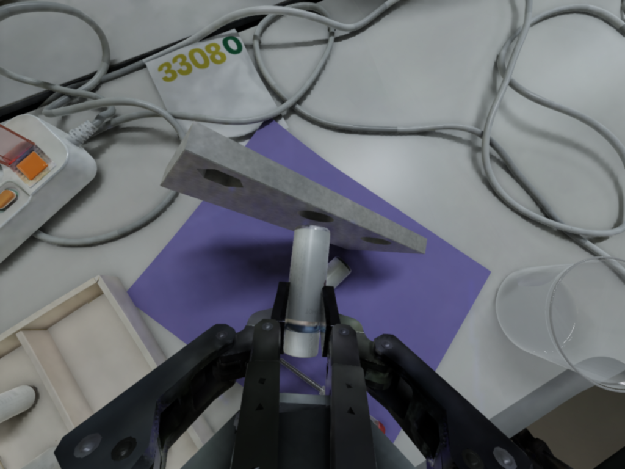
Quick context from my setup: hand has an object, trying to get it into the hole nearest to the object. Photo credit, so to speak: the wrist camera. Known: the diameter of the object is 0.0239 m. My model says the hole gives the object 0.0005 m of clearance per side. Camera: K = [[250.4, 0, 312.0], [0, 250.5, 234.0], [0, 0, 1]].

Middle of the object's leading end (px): (312, 228)
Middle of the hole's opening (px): (315, 216)
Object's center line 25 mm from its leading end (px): (309, 266)
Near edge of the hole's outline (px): (316, 212)
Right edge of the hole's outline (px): (333, 220)
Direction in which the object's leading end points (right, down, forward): [0.10, -0.98, 0.19]
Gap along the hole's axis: 8.1 mm
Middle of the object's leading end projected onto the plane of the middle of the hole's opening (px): (315, 216)
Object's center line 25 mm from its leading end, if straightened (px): (304, 265)
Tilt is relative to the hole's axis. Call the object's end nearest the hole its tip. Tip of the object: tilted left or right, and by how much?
Left by 7°
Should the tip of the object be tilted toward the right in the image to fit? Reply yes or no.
yes
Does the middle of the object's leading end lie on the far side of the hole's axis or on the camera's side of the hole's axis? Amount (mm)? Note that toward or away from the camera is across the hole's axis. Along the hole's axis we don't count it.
Hard to tell from this view: probably between 5.0 mm to the camera's side and 7.0 mm to the far side. I'd look again from closer, or from another side.
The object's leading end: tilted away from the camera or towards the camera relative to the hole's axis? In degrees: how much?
1° away
